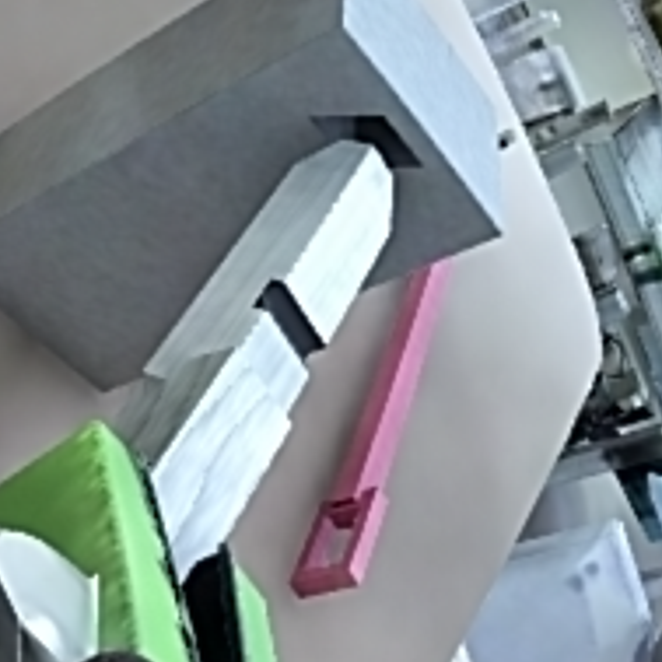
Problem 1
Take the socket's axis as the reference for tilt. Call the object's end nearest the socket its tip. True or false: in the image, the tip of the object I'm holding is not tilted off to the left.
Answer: True

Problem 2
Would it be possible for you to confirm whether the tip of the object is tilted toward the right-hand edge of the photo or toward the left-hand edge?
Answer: It is tilted toward the right-hand edge.

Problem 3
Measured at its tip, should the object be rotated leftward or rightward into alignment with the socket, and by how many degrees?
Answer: Leftward, 16.5°

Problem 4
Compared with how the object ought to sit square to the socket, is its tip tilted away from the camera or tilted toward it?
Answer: Away from the camera

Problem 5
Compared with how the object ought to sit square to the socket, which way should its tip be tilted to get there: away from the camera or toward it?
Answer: Toward it

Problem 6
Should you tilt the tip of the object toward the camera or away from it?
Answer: toward
